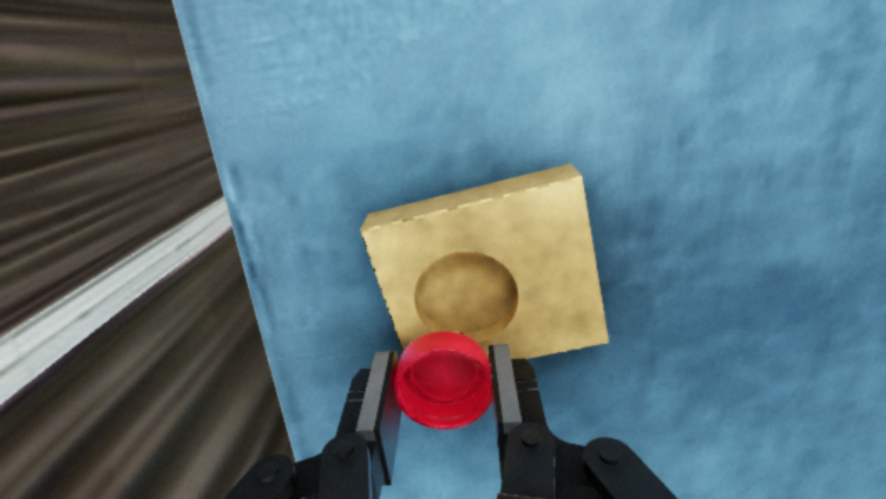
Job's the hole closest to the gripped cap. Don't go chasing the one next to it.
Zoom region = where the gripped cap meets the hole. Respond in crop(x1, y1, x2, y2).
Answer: crop(280, 149, 630, 499)
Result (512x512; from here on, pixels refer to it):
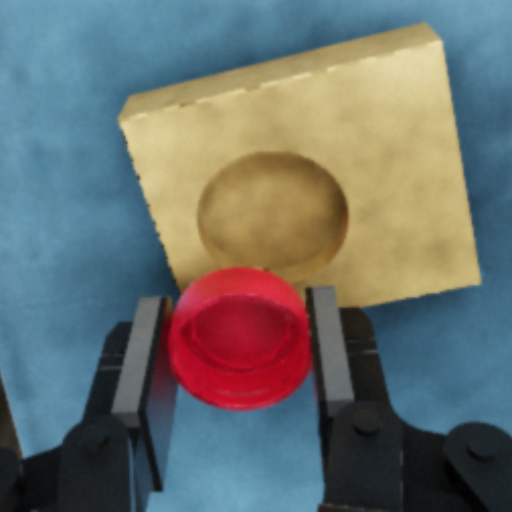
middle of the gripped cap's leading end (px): (240, 321)
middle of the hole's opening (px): (272, 220)
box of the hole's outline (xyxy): [196, 151, 348, 285]
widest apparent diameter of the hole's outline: 152 px
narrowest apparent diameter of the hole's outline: 133 px
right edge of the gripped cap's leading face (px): (308, 321)
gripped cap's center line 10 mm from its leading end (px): (240, 348)
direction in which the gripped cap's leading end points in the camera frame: [0.01, -0.40, 0.91]
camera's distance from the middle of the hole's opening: 17.1 cm
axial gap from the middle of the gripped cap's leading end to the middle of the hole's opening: 7.4 mm
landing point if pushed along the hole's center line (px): (241, 302)
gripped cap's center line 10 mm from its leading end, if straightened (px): (239, 348)
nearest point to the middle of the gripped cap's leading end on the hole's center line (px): (273, 236)

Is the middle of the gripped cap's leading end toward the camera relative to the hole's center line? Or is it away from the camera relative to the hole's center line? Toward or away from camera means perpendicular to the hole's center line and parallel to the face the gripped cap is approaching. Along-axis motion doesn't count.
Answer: away

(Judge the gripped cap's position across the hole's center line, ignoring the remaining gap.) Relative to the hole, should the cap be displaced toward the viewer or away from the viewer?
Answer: Toward the viewer

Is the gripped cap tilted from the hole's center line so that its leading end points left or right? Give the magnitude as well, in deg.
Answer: left, 1.1°

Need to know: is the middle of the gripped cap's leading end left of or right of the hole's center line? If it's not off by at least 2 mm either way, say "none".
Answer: left

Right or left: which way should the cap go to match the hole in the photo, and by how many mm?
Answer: Right, 7.2 mm

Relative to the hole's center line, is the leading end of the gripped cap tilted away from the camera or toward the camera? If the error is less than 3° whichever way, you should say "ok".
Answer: ok
